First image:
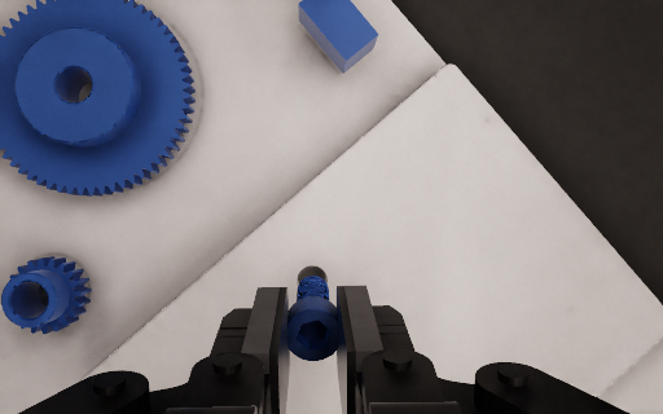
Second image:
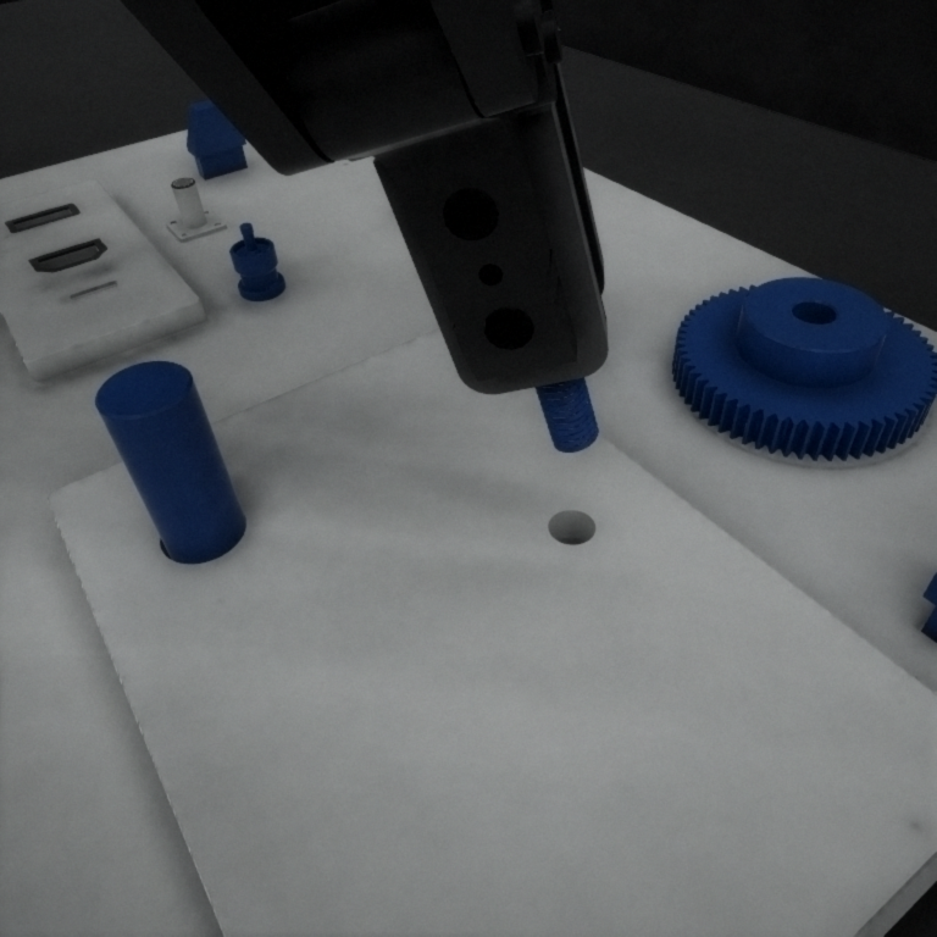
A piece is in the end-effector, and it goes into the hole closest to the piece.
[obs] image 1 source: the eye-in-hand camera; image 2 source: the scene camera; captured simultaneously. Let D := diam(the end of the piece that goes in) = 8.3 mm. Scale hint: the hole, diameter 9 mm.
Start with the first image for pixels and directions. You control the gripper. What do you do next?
Swing the piece's tail end 16 deg toward the top of the picture, pivoting on its leading end. Then slide it straight in.
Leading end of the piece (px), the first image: (312, 289)
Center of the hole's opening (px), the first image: (312, 281)
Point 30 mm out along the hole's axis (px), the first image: (313, 291)
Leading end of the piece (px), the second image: (575, 437)
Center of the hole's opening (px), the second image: (571, 526)
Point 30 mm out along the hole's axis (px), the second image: (578, 406)
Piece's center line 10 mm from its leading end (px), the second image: (561, 392)
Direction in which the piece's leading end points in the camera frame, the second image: [0.32, 0.72, 0.61]
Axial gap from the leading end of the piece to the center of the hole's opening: 23.1 mm
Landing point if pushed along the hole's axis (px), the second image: (570, 526)
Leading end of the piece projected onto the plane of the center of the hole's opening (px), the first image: (312, 281)
